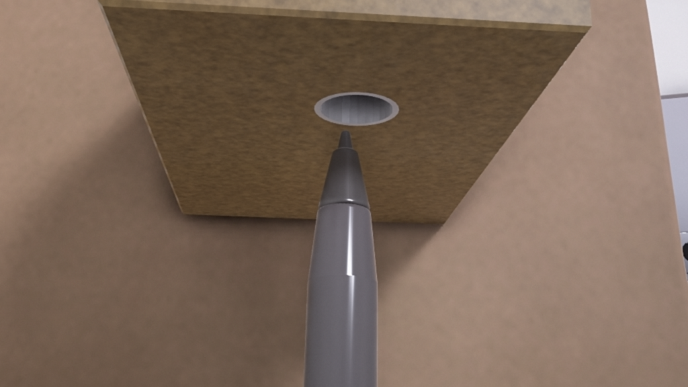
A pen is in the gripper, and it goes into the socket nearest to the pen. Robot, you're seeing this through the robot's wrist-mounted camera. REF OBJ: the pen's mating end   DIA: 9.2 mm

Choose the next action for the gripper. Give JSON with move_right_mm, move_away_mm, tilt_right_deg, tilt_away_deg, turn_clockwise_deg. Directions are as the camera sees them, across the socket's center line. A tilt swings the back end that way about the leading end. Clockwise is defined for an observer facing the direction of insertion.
{"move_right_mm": 1.5, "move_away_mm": 0.0, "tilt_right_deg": 0, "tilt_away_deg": 3, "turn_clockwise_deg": 0}
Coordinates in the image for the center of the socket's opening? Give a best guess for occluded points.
(356, 109)
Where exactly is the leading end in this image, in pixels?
(345, 130)
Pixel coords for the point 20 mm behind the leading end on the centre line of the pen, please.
(342, 268)
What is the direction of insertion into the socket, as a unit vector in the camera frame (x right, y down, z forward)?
[0.02, -0.95, 0.30]
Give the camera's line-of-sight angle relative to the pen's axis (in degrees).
66
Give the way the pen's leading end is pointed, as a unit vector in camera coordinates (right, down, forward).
[0.02, -0.94, 0.34]
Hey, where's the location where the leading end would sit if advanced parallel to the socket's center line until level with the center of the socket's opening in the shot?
(345, 109)
